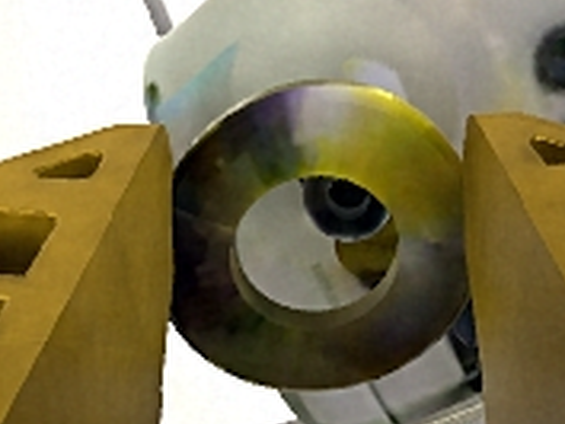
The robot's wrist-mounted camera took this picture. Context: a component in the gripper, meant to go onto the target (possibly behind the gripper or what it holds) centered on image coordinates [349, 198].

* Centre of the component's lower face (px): (313, 236)
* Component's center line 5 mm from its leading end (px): (312, 253)
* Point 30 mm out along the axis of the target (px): (356, 276)
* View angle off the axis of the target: 14°

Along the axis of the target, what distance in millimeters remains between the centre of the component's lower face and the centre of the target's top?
Unclear when looking along the axis: about 5 to 17 mm. A side view would settle it.
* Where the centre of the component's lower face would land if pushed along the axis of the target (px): (314, 211)
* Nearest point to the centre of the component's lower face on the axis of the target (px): (351, 222)

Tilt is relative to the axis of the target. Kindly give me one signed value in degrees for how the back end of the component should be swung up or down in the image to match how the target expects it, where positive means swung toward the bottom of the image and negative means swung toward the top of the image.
-5°

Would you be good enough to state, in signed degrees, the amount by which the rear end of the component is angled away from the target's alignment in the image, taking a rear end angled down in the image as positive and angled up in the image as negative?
+5°

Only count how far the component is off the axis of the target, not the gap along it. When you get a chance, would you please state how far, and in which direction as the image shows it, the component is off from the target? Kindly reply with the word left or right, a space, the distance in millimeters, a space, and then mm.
left 4.2 mm

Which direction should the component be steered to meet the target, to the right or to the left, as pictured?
It should be steered to the right.

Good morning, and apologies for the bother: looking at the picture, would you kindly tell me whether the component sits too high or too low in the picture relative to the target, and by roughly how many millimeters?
Too low, by 1.6 mm
